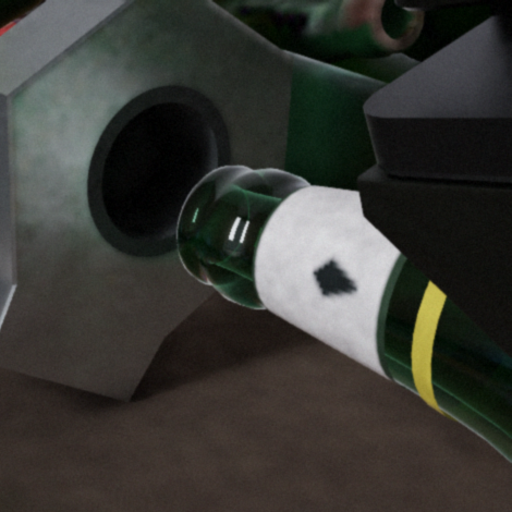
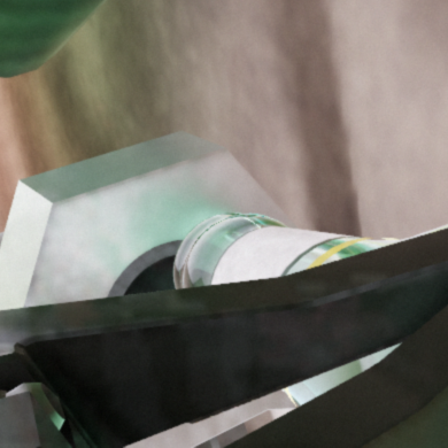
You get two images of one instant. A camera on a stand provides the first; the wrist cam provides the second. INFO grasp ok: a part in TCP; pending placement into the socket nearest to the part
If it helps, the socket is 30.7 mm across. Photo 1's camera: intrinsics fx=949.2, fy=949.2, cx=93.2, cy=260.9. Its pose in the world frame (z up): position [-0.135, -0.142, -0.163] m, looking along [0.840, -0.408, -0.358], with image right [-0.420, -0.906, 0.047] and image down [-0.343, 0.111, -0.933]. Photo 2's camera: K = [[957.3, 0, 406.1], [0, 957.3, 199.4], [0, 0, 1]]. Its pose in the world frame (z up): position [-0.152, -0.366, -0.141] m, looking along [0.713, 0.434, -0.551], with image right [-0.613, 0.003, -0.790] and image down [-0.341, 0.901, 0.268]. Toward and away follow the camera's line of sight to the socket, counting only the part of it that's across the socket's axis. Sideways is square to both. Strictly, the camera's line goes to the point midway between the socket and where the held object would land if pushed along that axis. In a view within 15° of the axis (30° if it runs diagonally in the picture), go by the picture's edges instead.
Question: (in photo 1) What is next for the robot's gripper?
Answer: Swing the part's rear end 4 degrees toward the bottom of the picture and 4 degrees to the near side, pivoting on its leading end. Shift the part 4.8 mm toward the top of the picture and 14.8 mm to the near side. Then push it straight in.
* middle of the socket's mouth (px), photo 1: x=161, y=173
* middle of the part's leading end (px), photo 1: x=217, y=222
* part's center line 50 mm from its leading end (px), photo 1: x=414, y=290
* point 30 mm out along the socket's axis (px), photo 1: x=255, y=213
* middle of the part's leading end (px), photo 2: x=223, y=266
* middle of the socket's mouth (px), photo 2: x=178, y=315
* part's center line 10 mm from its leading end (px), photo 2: x=241, y=275
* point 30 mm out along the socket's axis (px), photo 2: x=237, y=358
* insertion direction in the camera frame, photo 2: [-0.61, -0.22, 0.76]
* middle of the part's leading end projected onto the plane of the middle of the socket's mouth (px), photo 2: x=211, y=259
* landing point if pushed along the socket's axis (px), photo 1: x=198, y=214
